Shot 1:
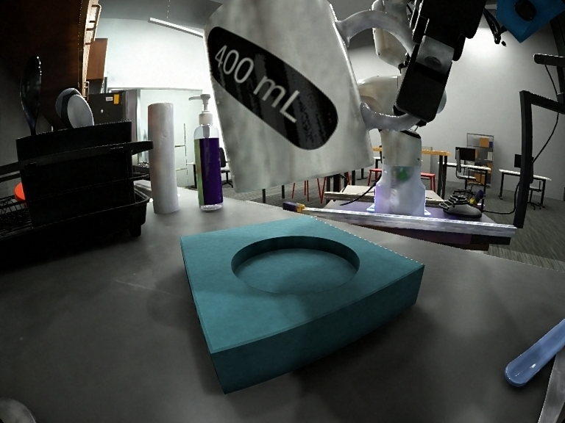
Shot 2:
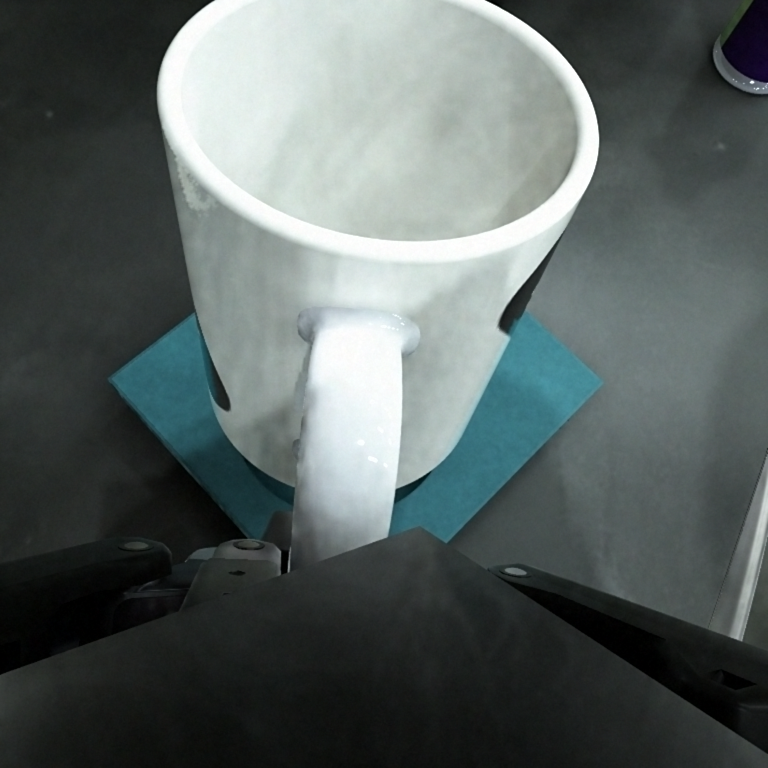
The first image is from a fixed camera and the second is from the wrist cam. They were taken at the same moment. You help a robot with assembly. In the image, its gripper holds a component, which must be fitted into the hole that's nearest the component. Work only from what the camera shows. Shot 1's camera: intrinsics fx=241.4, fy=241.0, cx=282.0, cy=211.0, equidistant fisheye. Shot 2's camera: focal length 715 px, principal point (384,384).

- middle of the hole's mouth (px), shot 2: (342,407)
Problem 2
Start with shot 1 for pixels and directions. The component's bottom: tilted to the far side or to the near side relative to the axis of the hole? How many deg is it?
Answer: 5° to the near side
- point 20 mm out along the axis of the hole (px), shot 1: (295,230)
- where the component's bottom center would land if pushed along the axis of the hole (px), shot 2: (338,424)
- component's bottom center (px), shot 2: (343,375)
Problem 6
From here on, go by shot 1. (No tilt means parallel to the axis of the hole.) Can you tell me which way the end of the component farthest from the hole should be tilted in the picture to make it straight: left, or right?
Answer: Right
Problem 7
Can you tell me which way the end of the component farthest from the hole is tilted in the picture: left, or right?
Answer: Left
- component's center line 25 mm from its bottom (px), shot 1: (296,136)
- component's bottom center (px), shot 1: (304,177)
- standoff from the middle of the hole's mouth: 54.2 mm
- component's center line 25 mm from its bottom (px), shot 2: (350,329)
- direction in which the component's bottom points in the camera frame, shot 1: [0.21, 0.97, 0.15]
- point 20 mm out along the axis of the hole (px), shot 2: (343,390)
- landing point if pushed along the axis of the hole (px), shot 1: (305,259)
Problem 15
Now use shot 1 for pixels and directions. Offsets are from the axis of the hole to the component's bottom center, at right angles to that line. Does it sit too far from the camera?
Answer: No.
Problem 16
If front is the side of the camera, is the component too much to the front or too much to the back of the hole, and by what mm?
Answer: Too much to the front, 2.7 mm.
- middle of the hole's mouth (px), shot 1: (295,258)
